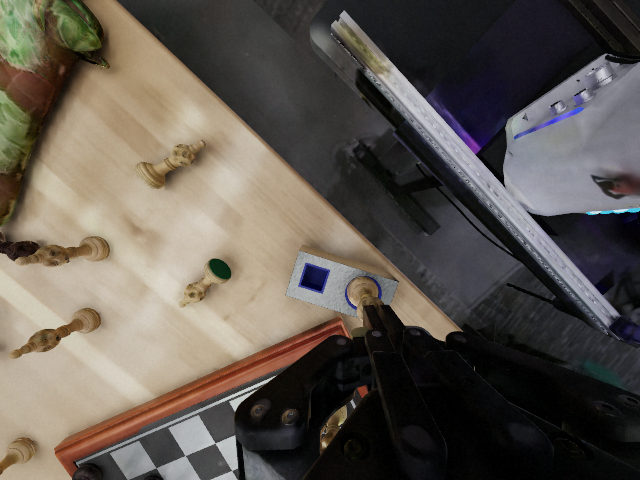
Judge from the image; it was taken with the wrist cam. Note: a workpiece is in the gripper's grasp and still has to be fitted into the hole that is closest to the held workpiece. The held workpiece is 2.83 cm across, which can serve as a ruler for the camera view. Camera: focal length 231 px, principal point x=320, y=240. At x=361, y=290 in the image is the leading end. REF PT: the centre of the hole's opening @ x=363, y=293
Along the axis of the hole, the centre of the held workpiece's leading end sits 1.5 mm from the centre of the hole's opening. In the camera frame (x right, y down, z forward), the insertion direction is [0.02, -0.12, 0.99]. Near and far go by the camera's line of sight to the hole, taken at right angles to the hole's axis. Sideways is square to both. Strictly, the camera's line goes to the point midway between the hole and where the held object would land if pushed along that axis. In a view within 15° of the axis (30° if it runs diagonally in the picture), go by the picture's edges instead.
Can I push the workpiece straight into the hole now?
Not yet. Shift the workpiece 4 mm away from the camera. Then guide it straight in.
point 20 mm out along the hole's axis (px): x=367, y=301
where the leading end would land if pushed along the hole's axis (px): x=361, y=289
